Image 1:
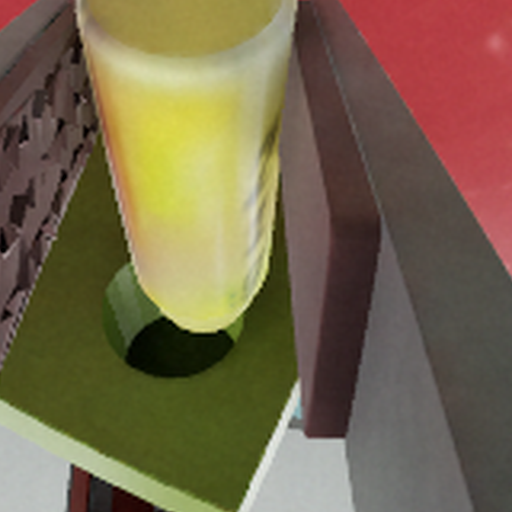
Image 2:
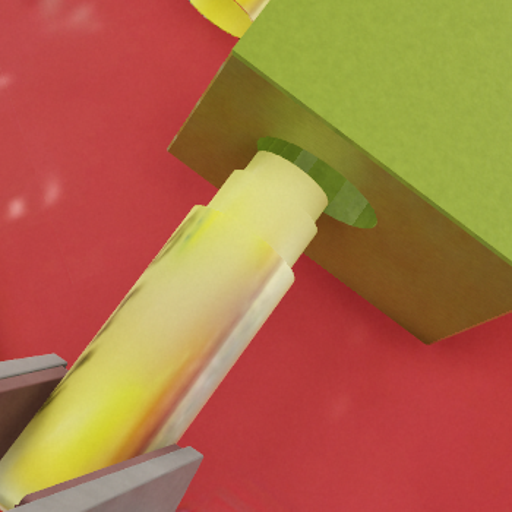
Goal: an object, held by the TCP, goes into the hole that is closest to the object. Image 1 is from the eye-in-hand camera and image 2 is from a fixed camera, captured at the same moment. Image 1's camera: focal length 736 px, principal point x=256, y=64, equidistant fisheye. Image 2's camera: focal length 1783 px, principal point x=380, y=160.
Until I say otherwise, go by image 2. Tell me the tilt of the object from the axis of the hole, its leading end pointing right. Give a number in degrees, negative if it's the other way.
0.4
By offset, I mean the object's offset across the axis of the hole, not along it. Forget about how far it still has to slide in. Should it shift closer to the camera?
Yes
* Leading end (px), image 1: x=203, y=292
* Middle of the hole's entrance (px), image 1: x=172, y=311
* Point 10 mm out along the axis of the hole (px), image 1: x=168, y=290
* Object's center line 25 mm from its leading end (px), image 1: x=199, y=234
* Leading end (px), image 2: x=292, y=179
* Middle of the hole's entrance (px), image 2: x=316, y=183
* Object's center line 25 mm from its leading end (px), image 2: x=217, y=279
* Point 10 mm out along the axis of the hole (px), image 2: x=287, y=223
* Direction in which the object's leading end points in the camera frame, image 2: [0.56, -0.77, 0.33]
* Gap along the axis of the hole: 0.4 mm
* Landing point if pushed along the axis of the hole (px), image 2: x=293, y=177
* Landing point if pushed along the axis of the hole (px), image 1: x=203, y=293
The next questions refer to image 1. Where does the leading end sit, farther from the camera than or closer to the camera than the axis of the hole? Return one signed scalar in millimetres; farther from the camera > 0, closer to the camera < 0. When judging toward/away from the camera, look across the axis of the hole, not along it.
3.0
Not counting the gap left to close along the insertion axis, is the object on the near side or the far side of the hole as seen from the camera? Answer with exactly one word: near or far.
far
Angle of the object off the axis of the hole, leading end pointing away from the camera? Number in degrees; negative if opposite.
0.4
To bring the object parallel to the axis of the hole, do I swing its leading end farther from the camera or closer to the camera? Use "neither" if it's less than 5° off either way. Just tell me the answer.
neither
